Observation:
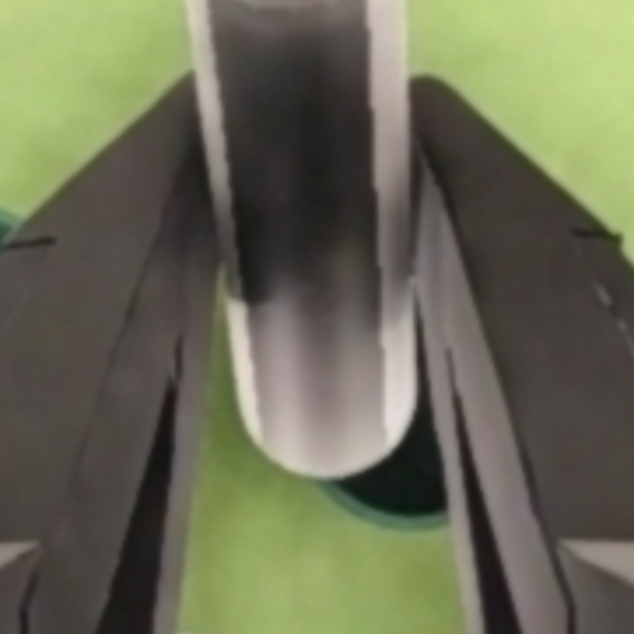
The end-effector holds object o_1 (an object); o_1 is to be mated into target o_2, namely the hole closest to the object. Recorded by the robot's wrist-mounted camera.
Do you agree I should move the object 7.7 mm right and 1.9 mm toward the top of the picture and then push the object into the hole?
Not yet. Swing the object's back end 19° toward the bottom of the picture, pivoting on its leading end. Then make that move, and slide it straight in.
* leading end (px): [328, 399]
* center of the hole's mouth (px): [408, 391]
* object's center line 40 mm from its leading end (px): [305, 105]
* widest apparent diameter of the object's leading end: 171 px
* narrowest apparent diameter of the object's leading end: 160 px
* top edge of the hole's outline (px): [403, 275]
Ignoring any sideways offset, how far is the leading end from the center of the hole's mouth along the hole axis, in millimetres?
Unclear from nearly end-on: probably 0 to 13 mm. A side view would settle it.
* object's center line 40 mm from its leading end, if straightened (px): [319, 268]
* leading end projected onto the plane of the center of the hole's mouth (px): [329, 413]
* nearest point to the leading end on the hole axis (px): [409, 376]
